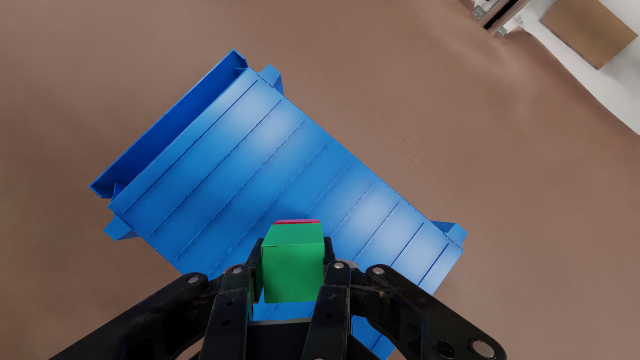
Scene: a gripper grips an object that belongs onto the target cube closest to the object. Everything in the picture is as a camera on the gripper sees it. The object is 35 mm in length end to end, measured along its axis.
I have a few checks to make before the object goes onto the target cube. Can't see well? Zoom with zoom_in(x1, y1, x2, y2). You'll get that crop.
zoom_in(240, 190, 340, 290)
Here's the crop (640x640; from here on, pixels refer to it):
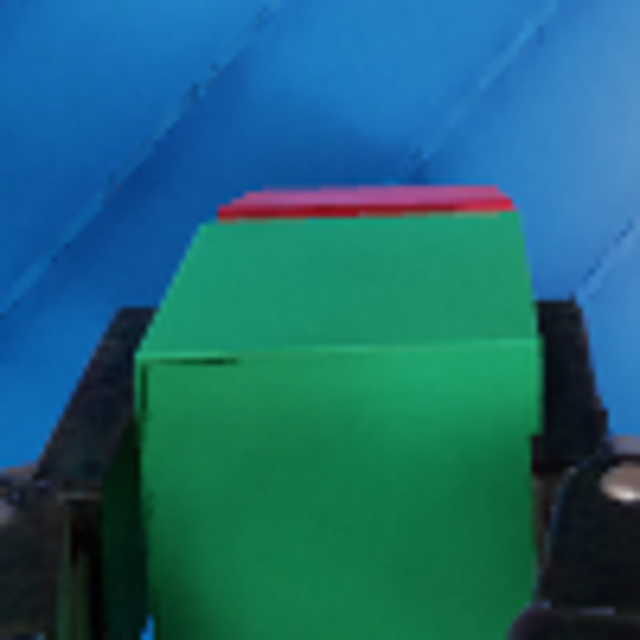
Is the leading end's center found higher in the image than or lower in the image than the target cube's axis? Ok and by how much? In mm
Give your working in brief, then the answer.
Leading end at [367, 366], target cube at [368, 356]
Gap along the axis ≈ 6.9 mm
Pushed straight on, it lands at [368, 355]
Its miss has a component of 0.9 px toward the top of the picture
Scale that way ≈ 8.78 px/mm
Offset = 0.9 / 8.78 = 0.1 mm
Answer: Higher, 0.1 mm
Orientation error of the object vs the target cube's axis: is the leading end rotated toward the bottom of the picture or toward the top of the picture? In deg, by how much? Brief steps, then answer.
Leading end at [367, 366]
30 mm back along its center line: [349, 507]
If it were straight, that would be at [358, 422]
The difference has a component of 87.1 px toward the bottom of the picture
At about 11.28 px/mm, that's 87.1 / 11.28 = 7.7 mm
Its tail end leans asin(7.7 / 30) = 15° that way, so its leading end points toward the top of the picture
Answer: Up, 15 degrees
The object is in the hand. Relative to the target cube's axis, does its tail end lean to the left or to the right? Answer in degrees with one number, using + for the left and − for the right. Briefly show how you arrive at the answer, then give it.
Leading end at [367, 366]
30 mm back along its center line: [349, 507]
If it were straight, that would be at [358, 422]
The difference has a component of 8.5 px to the left
At about 10.94 px/mm, that's 8.5 / 10.94 = 0.8 mm
Its tail end leans asin(0.8 / 30) = 2° that way, so its leading end points to the right
Answer: 2
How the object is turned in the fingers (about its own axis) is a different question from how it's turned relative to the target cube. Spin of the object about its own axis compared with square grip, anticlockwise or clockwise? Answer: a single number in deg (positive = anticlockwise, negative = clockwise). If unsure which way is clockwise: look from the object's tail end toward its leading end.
-1
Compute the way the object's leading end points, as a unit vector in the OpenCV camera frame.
[-0.04, -0.14, 0.99]
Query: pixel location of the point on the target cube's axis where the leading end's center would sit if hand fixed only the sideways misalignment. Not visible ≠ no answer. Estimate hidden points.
[366, 366]
